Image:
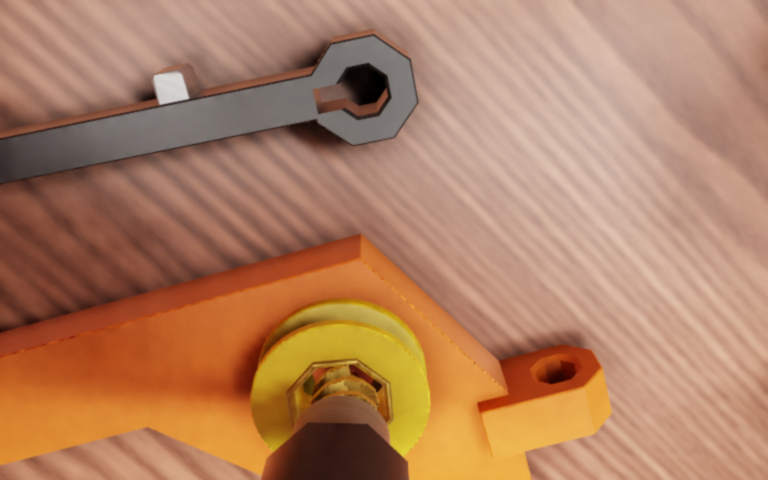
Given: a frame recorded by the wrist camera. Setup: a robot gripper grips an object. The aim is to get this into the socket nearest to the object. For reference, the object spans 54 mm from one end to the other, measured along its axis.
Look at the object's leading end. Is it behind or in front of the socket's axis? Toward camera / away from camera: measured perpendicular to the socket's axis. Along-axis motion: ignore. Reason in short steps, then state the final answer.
Leading end at (345, 392), socket at (340, 406)
Gap along the axis ≈ 2.0 mm
Pushed straight in, it lands at (345, 386)
Its miss has a component of 20.2 px toward the viewer
Scale that way ≈ 4.59 px/mm
Offset = 20.2 / 4.59 = 4.4 mm
Answer: In front
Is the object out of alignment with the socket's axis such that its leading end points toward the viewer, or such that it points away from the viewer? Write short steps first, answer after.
Leading end at (345, 392)
20 mm back along its center line: (339, 454)
If it were straight, that would be at (341, 462)
The difference has a component of 7.9 px toward the viewer
At about 5.26 px/mm, that's 7.9 / 5.26 = 1.5 mm
Its back end leans asin(1.5 / 20) = 4° that way, so its leading end points away from the viewer
Answer: Away
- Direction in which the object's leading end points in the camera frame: [-0.01, -0.28, 0.96]
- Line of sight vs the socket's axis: 34°
